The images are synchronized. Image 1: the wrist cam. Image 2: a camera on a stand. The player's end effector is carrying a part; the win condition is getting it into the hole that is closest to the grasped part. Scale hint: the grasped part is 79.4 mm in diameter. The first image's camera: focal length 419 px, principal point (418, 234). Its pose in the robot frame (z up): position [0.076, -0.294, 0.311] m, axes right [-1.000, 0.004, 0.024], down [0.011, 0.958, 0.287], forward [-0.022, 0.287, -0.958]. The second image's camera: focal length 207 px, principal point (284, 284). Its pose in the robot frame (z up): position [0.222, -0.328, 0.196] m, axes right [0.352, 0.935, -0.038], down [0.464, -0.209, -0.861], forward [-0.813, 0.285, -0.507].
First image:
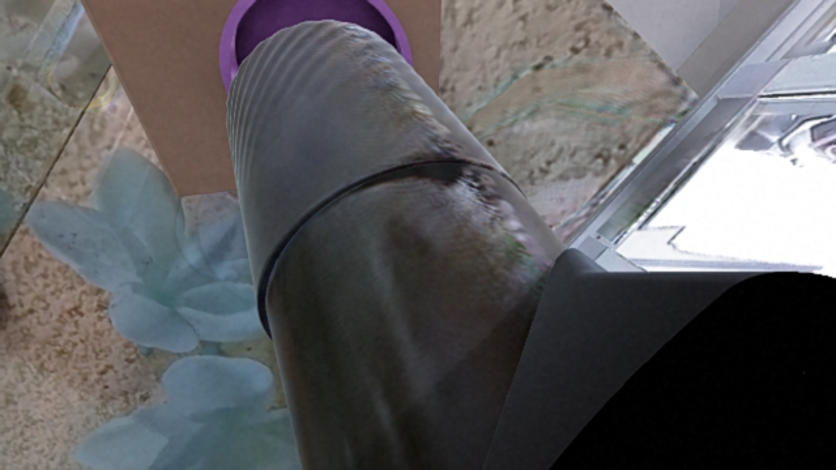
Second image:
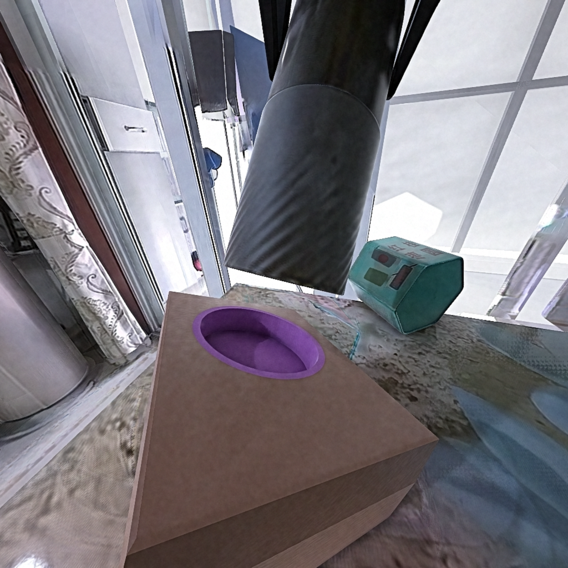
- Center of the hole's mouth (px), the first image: (321, 77)
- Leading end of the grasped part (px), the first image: (329, 121)
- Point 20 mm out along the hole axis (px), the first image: (322, 94)
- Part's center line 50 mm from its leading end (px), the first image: (363, 189)
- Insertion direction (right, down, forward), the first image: [-0.20, -0.66, 0.72]
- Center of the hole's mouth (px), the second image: (262, 333)
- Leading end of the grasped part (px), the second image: (283, 280)
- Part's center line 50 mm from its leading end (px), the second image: (301, 207)
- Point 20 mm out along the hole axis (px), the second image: (270, 306)
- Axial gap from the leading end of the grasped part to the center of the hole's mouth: 38.6 mm
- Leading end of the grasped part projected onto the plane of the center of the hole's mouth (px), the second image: (266, 332)
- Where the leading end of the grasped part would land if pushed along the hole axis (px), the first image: (325, 84)
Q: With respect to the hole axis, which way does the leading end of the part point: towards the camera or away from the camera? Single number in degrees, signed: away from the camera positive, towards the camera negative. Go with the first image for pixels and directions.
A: 0
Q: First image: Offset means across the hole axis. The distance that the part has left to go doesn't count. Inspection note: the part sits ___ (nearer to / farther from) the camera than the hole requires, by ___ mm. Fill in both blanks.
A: Farther from, 3.5 mm
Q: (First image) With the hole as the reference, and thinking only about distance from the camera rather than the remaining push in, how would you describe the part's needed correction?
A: Closer to the camera
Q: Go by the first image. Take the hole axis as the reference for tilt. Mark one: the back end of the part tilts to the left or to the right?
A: right
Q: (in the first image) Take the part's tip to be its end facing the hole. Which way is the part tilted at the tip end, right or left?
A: Left
